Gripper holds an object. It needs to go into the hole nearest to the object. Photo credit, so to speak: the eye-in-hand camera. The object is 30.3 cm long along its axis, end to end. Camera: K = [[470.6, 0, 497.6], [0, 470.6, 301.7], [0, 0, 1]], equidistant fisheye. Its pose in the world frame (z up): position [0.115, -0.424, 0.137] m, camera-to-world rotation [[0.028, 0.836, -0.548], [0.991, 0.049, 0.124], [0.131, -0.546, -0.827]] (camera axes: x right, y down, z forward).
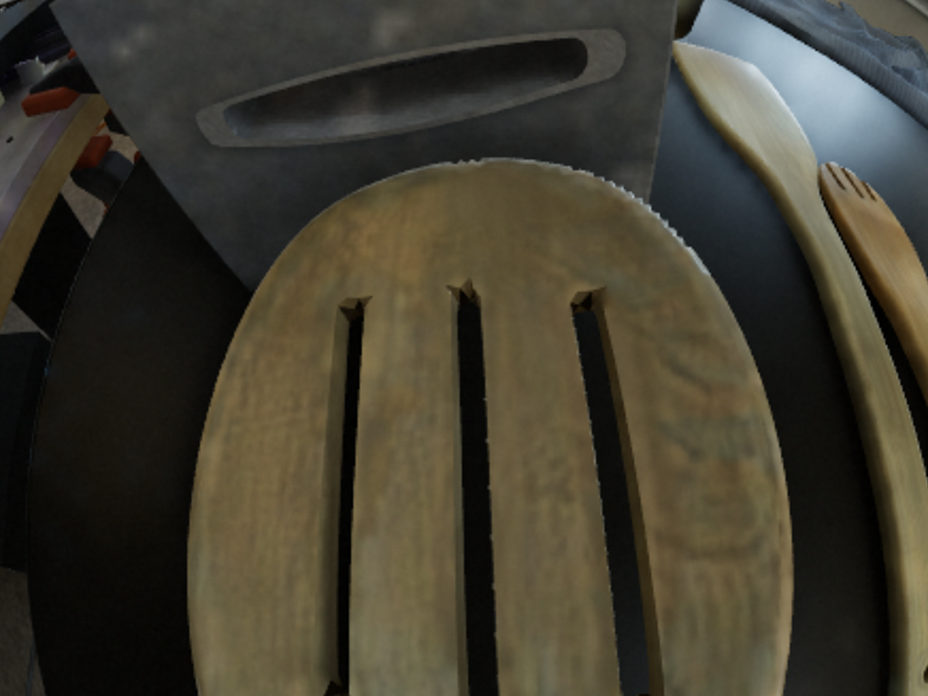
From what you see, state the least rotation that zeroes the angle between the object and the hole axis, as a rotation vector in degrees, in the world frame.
[0, 2, 1]
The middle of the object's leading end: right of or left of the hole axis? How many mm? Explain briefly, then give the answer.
Leading end at (464, 165), hole at (393, 96)
Gap along the axis ≈ 8.4 mm
Pushed straight in, it lands at (465, 132)
Its miss has a component of 75.6 px right
Scale that way ≈ 6.38 px/mm
Offset = 75.6 / 6.38 = 11.8 mm
So: 11.8 mm right
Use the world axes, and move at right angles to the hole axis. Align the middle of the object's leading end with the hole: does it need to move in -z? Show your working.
Move right ≈ -11.8 mm, along [-0.01, 1.00, -0.06]
Move away from the camera ≈ -5.6 mm, along [0.00, -0.06, -1.00]
z: -11.8 × -0.06 + -5.6 × -1.0 = 6.3 mm
So: No
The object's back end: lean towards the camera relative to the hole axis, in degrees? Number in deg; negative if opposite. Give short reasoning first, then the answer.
If it were straight, the object would be seen about 40° from end-on
It's seen about 39° from end-on
Its back end leans 40 - 39 = 1° towards the camera, so its leading end points away from the camera
So: +1
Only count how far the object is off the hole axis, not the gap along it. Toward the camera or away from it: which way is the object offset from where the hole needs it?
Away
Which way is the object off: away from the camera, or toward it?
away
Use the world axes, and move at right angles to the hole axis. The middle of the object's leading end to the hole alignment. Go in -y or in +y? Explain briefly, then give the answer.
Move right ≈ -11.8 mm, along [-0.01, 1.00, -0.06]
Move away from the camera ≈ -5.6 mm, along [0.00, -0.06, -1.00]
y: -11.8 × 1.0 + -5.6 × -0.06 = -11.5 mm
So: -y
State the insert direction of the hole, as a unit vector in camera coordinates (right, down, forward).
[-0.04, -0.84, 0.55]
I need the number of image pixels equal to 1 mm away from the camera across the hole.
5.4
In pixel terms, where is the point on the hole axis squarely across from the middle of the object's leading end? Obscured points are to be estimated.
(386, 127)
